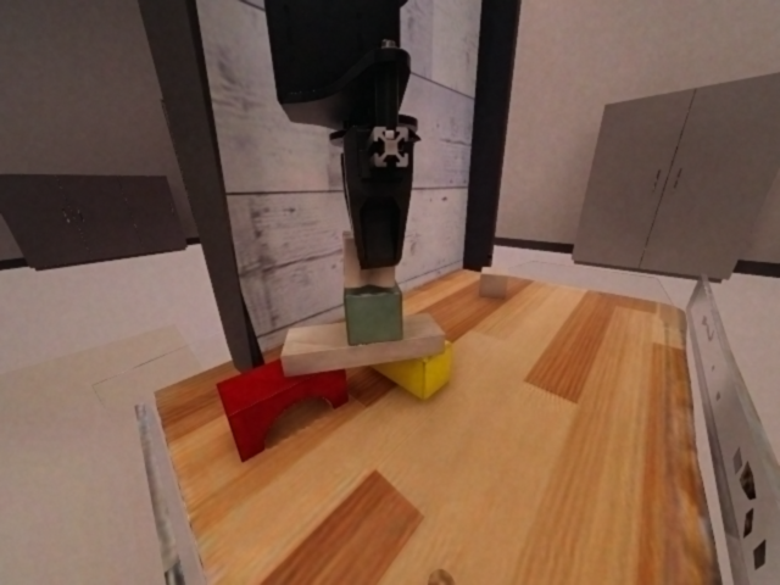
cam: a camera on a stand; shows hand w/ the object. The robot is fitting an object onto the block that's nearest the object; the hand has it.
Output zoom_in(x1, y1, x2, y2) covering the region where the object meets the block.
zoom_in(330, 210, 460, 340)
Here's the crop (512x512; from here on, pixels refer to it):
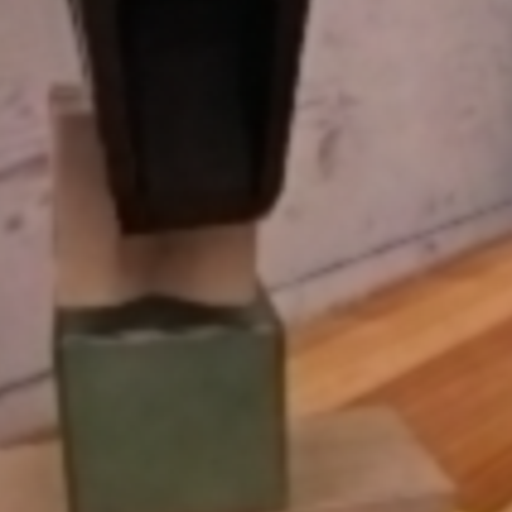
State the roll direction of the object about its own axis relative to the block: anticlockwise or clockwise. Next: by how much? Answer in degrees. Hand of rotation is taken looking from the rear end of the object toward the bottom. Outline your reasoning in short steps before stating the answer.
Across its bottom, its midline runs from [54, 280] to [238, 276]
Matched to the block, that would run from [54, 279] to [239, 277]
So it's rolled about 2° anticlockwise
Answer: 2° anticlockwise
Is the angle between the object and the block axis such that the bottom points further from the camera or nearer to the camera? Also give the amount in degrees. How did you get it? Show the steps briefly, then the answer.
If it were straight, the object would be seen about 72° from end-on
It's seen about 73° from end-on
Its rear end leans 73 - 72 = 1° further from the camera, so its bottom points nearer to the camera
Answer: 1° nearer
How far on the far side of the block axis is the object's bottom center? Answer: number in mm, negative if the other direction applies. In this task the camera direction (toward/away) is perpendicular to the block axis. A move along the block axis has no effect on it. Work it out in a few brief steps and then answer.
Bottom at [147, 278], block at [161, 294]
Gap along the axis ≈ 3.2 mm
Pushed straight on, it lands at [149, 300]
Its miss has a component of 6.0 px nearer to the camera
Scale that way ≈ 2.39 px/mm
Offset = 6.0 / 2.39 = 2.5 mm
Answer: -2.5
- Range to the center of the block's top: 14.6 cm
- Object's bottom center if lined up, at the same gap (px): [160, 272]
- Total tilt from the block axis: 4°
